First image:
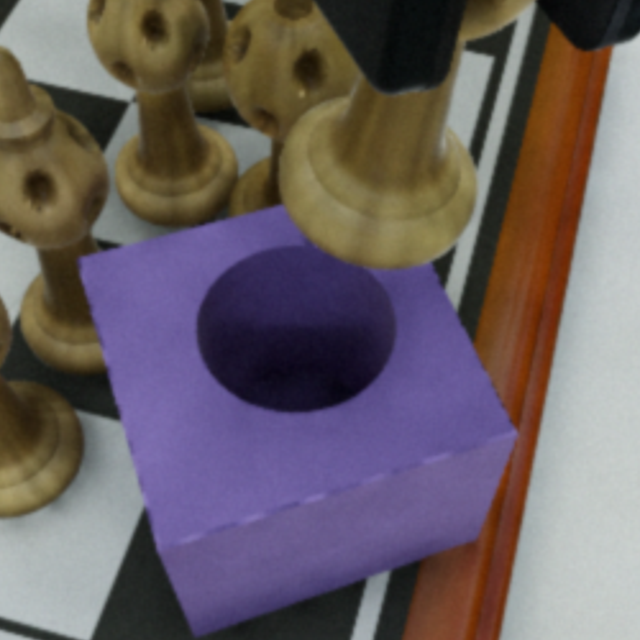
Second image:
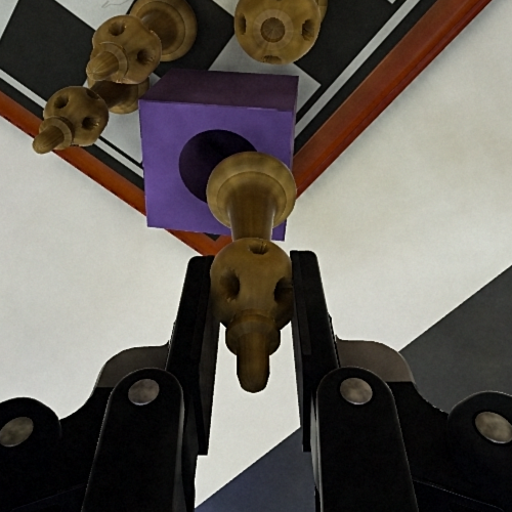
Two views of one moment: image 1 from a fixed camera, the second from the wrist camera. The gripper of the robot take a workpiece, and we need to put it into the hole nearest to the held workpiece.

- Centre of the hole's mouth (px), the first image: (296, 324)
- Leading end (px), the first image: (374, 194)
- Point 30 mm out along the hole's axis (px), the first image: (291, 189)
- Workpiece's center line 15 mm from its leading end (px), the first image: (398, 115)
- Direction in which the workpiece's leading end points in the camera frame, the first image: [-0.18, 0.48, 0.86]
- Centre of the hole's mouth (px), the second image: (220, 169)
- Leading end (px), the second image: (251, 187)
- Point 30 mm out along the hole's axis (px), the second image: (201, 214)
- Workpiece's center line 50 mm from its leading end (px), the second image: (252, 312)
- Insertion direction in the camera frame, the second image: [0.16, -0.42, 0.90]
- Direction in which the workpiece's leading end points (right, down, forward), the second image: [0.02, -0.48, 0.87]
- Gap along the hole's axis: 19.4 mm
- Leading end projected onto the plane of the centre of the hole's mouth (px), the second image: (258, 160)
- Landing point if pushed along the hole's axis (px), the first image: (368, 278)
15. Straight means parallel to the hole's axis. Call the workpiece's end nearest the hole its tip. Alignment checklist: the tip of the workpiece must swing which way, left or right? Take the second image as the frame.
right
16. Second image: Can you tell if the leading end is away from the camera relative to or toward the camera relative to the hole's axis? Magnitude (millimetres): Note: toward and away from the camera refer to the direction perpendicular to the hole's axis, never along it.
Toward, 8.1 mm
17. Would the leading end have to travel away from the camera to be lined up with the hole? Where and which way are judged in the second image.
Yes
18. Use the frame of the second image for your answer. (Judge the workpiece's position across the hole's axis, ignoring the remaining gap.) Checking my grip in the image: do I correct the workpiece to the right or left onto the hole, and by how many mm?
Left, 11.5 mm
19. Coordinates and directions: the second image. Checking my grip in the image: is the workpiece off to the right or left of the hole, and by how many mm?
Right, 11.5 mm
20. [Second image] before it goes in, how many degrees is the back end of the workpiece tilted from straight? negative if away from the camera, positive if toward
-2°
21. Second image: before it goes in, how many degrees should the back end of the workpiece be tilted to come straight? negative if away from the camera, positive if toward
+2°
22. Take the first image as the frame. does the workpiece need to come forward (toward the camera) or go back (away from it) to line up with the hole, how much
forward, 9.0 mm
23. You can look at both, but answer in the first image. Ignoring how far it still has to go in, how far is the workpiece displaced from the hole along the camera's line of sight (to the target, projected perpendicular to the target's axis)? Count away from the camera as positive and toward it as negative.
+9.0 mm
